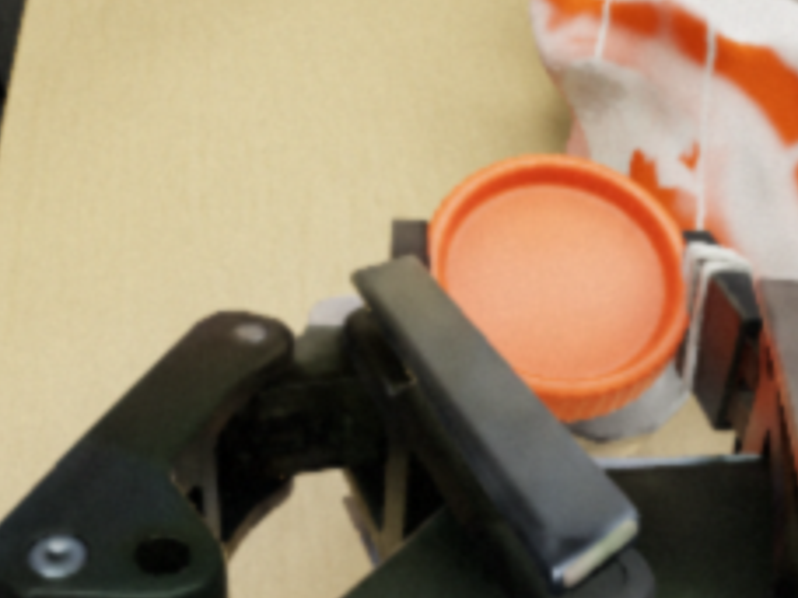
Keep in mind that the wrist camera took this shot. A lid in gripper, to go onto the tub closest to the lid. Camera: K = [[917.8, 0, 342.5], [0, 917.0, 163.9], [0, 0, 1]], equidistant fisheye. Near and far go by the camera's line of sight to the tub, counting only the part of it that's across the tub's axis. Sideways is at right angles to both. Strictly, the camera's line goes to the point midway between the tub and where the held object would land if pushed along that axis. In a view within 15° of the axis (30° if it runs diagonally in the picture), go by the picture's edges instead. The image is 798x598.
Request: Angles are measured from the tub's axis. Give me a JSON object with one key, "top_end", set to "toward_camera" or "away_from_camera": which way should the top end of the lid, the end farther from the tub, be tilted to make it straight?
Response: {"top_end": "away_from_camera"}

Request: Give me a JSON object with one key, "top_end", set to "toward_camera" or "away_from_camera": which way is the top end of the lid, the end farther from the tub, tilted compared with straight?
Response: {"top_end": "toward_camera"}

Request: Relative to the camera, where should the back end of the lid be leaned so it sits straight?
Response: Away from the camera

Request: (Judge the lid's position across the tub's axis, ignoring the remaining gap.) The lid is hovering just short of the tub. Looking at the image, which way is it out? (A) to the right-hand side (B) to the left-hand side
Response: B
